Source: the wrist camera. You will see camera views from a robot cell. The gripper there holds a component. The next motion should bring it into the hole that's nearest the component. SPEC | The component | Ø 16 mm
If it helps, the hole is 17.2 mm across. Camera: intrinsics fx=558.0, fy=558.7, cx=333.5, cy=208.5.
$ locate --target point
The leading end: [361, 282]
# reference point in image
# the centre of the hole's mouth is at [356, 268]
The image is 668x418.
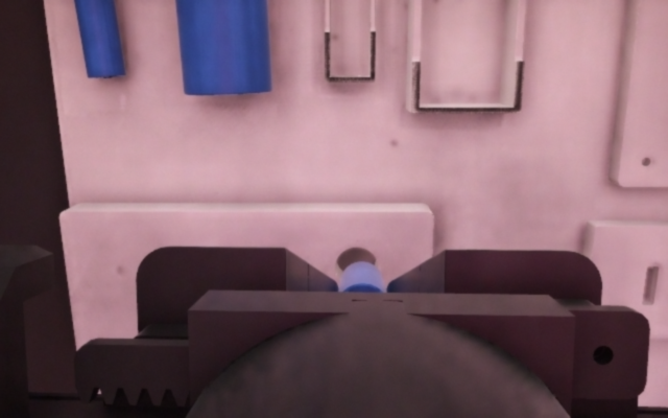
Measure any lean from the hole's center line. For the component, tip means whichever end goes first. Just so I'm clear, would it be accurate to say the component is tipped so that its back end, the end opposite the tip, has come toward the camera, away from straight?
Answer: Yes
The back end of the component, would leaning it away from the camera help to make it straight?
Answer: Yes
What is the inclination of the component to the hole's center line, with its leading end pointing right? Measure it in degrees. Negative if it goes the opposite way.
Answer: 0
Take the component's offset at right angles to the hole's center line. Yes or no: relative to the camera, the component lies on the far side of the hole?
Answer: No
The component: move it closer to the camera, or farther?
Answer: Farther
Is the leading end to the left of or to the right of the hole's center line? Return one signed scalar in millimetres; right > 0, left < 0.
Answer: +1.8
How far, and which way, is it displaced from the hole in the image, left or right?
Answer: 1.8 mm right
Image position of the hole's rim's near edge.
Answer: [355, 247]
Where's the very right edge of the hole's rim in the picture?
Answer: [377, 267]
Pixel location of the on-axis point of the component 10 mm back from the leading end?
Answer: [361, 287]
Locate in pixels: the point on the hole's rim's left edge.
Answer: [335, 268]
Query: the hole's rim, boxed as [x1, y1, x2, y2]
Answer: [335, 247, 377, 287]
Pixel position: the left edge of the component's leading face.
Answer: [340, 283]
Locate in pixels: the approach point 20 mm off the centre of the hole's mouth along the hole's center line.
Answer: [357, 286]
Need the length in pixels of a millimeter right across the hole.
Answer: 2.5
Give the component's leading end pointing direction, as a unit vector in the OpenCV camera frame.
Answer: [0.04, -0.03, 1.00]
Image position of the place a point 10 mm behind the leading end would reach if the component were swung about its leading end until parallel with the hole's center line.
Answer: [362, 293]
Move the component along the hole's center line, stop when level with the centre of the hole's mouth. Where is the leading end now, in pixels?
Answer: [360, 264]
